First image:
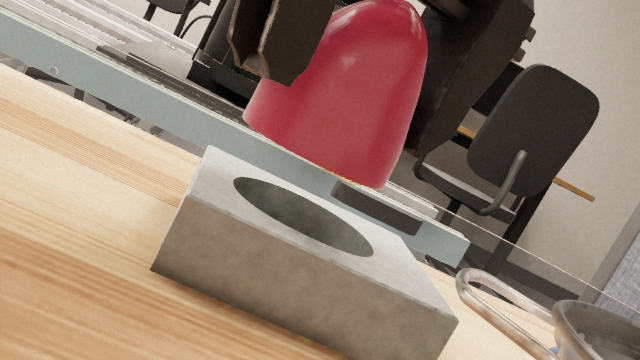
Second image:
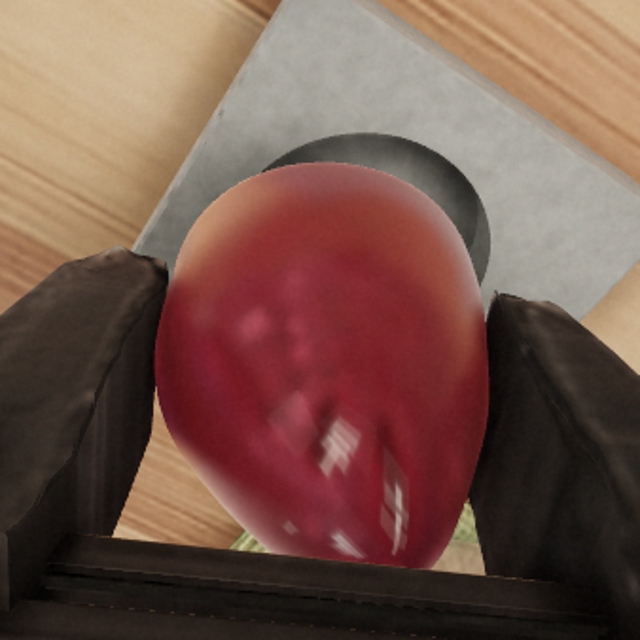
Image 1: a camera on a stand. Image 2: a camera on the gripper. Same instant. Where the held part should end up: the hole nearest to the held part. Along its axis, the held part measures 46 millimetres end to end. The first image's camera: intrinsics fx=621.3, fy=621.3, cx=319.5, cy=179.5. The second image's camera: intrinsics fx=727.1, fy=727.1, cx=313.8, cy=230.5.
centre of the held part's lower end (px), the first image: [313, 151]
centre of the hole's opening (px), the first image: [304, 214]
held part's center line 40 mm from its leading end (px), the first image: [384, 13]
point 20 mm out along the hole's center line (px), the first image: [338, 150]
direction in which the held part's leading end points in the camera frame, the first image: [-0.46, 0.87, 0.17]
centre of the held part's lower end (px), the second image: [322, 296]
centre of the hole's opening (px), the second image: [357, 256]
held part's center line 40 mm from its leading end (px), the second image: [316, 522]
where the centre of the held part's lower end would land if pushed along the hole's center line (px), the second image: [323, 242]
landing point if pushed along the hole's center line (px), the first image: [284, 206]
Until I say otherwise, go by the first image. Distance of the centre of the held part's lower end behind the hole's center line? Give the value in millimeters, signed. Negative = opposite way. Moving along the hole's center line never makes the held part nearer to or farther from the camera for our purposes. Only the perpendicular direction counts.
-2.1
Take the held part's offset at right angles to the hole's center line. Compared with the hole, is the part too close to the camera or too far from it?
Too close
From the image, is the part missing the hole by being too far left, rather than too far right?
Yes
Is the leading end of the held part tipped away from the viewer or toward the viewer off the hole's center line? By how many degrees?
away, 0.6°
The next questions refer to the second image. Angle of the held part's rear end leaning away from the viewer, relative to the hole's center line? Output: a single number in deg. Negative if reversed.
+0.3
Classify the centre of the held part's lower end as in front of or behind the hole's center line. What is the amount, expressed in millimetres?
in front, 2.8 mm
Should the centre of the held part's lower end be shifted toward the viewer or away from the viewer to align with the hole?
away
